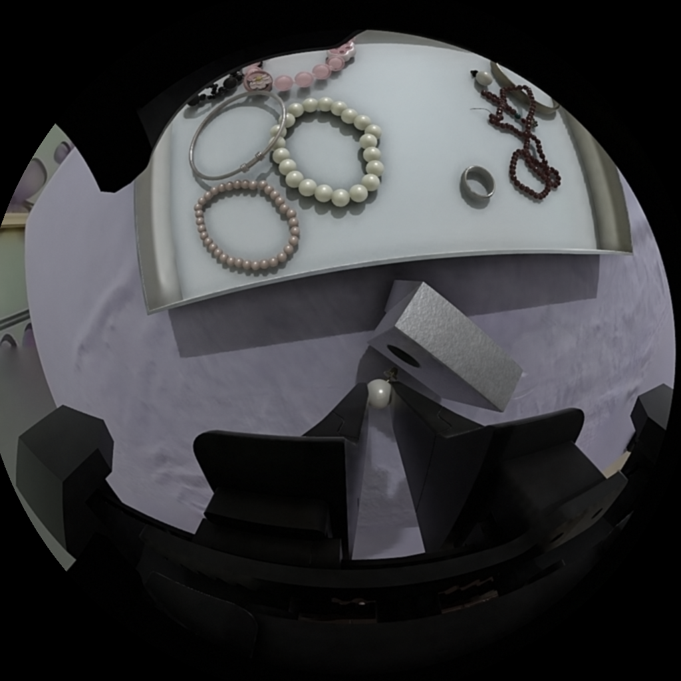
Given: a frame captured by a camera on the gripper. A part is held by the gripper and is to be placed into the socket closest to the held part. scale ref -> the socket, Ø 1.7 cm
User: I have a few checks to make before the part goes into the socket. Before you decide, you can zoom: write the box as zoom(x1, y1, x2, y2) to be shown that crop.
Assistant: zoom(350, 330, 460, 440)
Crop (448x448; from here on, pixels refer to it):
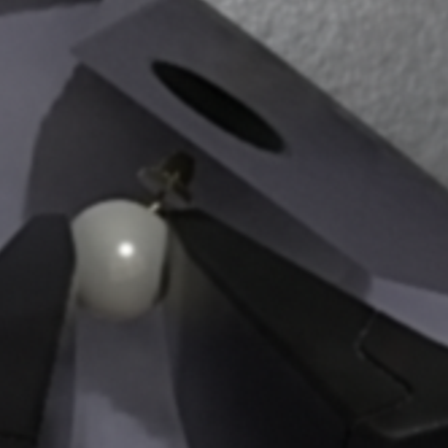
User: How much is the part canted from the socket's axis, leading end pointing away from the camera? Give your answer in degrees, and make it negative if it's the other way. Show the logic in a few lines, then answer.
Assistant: If it were straight, the part would be seen about 81° from end-on
It's seen about 75° from end-on
Its back end leans 81 - 75 = 6° nearer to the camera, so its leading end points further from the camera
So: +6
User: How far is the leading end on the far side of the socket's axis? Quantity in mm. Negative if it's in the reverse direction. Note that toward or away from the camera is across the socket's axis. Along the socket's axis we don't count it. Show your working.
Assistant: Leading end at (187, 155), socket at (217, 107)
Gap along the axis ≈ 5.0 mm
Pushed straight in, it lands at (212, 118)
Its miss has a component of 11.8 px further from the camera
Scale that way ≈ 1.89 px/mm
Offset = 11.8 / 1.89 = 6.2 mm
So: +6.2
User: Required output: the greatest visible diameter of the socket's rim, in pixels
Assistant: 159
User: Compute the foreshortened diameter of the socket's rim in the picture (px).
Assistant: 34
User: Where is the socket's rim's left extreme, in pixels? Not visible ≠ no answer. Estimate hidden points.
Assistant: (150, 63)
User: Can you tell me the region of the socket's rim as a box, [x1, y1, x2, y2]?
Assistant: [151, 60, 285, 153]
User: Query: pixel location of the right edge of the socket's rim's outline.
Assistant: (284, 152)
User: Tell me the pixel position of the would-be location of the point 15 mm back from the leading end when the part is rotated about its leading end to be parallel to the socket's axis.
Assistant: (111, 268)
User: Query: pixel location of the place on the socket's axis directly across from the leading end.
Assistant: (192, 146)
